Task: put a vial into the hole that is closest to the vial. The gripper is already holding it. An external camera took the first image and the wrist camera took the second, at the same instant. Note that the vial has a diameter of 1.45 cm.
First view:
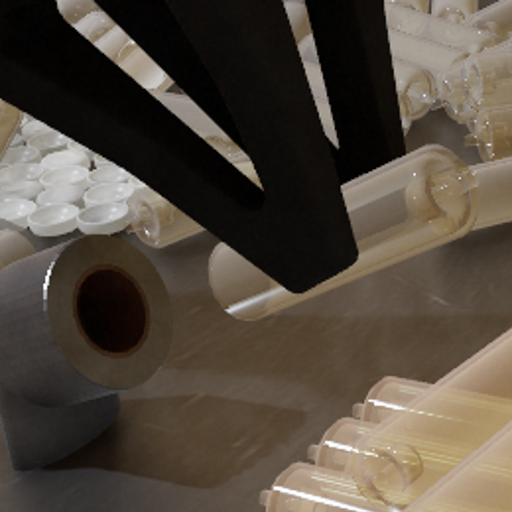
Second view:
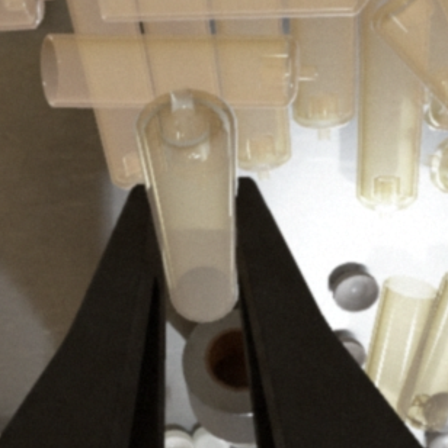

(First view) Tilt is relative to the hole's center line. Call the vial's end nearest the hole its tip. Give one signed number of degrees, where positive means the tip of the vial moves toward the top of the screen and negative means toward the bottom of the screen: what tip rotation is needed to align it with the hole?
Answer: 4
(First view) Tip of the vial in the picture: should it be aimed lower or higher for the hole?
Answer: higher
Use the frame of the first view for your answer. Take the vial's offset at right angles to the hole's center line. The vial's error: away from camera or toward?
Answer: Away from the camera.
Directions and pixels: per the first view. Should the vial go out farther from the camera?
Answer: No
